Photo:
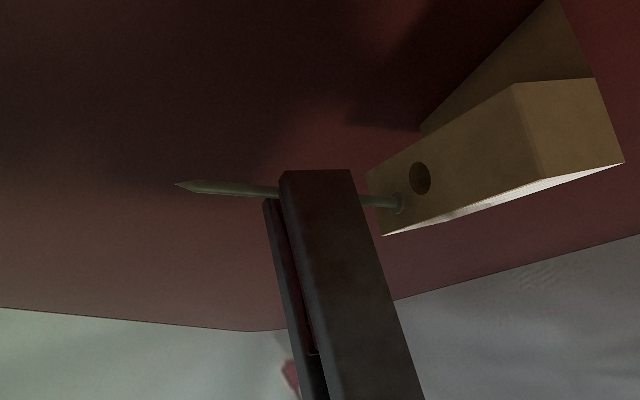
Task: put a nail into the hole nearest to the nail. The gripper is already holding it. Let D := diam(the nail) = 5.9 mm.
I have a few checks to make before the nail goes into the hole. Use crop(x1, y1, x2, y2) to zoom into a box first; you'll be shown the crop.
crop(320, 140, 460, 280)
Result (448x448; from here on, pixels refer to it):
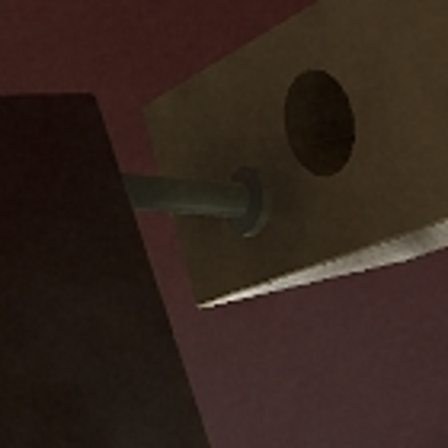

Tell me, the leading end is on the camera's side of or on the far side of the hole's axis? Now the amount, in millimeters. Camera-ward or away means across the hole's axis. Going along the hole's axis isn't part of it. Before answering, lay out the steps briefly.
Leading end at (252, 201), hole at (318, 123)
Gap along the axis ≈ 3.7 mm
Pushed straight in, it lands at (286, 194)
Its miss has a component of 44.8 px away from the camera
Scale that way ≈ 7.34 px/mm
Offset = 44.8 / 7.34 = 6.1 mm
=> Far side, 6.1 mm

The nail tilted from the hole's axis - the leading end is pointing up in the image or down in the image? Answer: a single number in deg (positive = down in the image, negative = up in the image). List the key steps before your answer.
Leading end at (252, 201)
10 mm back along its center line: (150, 192)
If it were straight, that would be at (155, 220)
The difference has a component of 28.1 px up in the image
At about 12.0 px/mm, that's 28.1 / 12.0 = 2.3 mm
Its rear end leans asin(2.3 / 10) = 13° that way, so its leading end points down in the image
=> +13
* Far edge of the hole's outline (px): (285, 130)
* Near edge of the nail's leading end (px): (271, 197)
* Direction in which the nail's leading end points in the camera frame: [0.91, 0.07, 0.40]
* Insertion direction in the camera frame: [0.88, -0.16, 0.46]
